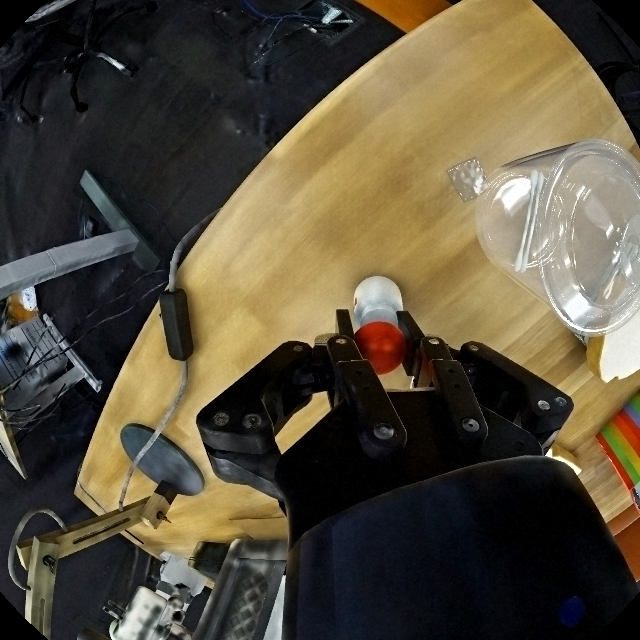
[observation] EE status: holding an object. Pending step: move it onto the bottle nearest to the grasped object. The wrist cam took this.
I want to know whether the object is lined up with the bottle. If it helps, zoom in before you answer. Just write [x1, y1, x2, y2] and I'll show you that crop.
[330, 290, 430, 390]
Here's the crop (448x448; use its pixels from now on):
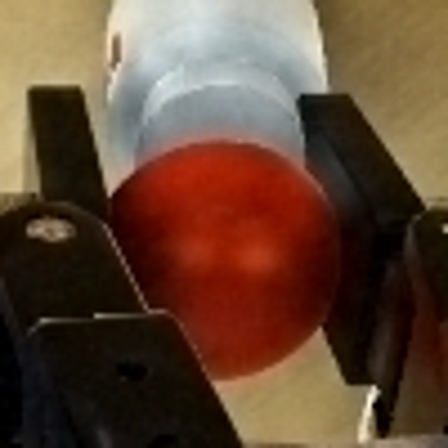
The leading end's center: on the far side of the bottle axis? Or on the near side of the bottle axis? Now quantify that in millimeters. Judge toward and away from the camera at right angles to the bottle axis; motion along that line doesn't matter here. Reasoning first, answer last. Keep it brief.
Leading end at (211, 251), bottle at (221, 166)
Gap along the axis ≈ 13.6 mm
Pushed straight on, it lands at (210, 202)
Its miss has a component of 35.1 px to the far side
Scale that way ≈ 7.18 px/mm
Offset = 35.1 / 7.18 = 4.9 mm
Answer: Far side, 4.9 mm
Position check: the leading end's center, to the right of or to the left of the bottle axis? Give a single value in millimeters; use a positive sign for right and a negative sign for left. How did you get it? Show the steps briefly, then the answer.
Leading end at (211, 251), bottle at (221, 166)
Gap along the axis ≈ 13.6 mm
Pushed straight on, it lands at (210, 202)
Its miss has a component of 12.3 px left
Scale that way ≈ 7.86 px/mm
Offset = 12.3 / 7.86 = 1.6 mm
Answer: -1.6
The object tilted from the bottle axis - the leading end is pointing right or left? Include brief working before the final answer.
Leading end at (211, 251)
10 mm back along its center line: (227, 296)
If it were straight, that would be at (212, 293)
The difference has a component of 14.1 px right
At about 8.95 px/mm, that's 14.1 / 8.95 = 1.6 mm
Its back end leans asin(1.6 / 10) = 9° that way, so its leading end points left
Answer: Left
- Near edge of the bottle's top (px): (217, 83)
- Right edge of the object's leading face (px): (333, 235)
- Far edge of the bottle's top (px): (224, 244)
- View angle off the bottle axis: 24 degrees
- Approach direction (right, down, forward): [0.16, -0.38, 0.91]
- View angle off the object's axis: 32 degrees
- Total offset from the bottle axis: 5.1 mm
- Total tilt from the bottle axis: 10 degrees
